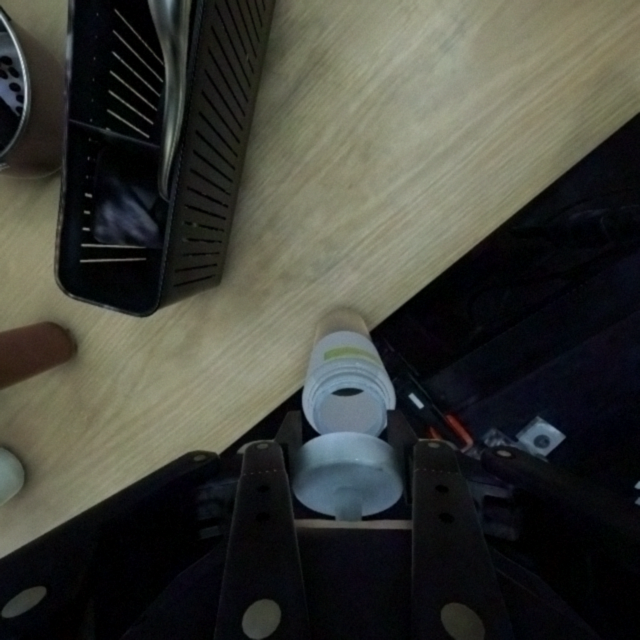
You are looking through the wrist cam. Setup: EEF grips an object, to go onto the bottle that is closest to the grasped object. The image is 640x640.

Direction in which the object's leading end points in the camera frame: [0.04, -0.54, 0.84]
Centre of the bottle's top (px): [350, 417]
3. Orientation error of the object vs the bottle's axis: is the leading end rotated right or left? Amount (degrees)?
Right, 2°
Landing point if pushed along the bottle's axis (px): [343, 425]
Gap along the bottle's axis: 25.1 mm
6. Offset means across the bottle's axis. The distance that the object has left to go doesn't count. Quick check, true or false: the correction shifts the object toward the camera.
True
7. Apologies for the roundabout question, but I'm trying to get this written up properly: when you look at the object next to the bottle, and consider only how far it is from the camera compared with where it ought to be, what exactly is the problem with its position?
It's too far from the camera
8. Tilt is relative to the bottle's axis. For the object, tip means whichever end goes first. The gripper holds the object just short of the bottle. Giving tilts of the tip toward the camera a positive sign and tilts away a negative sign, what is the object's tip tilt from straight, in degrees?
+20°
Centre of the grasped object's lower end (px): [346, 463]
